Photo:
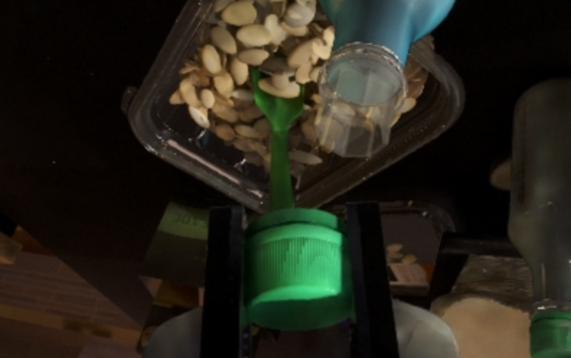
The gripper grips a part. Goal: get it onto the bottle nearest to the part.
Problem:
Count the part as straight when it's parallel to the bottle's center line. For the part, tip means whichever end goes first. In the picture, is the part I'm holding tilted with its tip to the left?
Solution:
Yes

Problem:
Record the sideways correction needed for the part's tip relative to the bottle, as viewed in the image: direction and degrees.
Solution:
Right, 15°

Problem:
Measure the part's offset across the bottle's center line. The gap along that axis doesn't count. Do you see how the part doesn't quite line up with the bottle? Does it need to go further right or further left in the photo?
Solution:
It needs to go further right.

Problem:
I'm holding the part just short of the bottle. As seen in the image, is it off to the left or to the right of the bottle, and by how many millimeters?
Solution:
To the left, 7.0 mm

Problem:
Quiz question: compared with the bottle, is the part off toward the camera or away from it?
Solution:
Toward it

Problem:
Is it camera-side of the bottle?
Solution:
Yes.

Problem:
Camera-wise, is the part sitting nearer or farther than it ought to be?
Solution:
nearer

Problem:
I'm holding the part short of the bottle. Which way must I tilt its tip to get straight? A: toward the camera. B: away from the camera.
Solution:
A
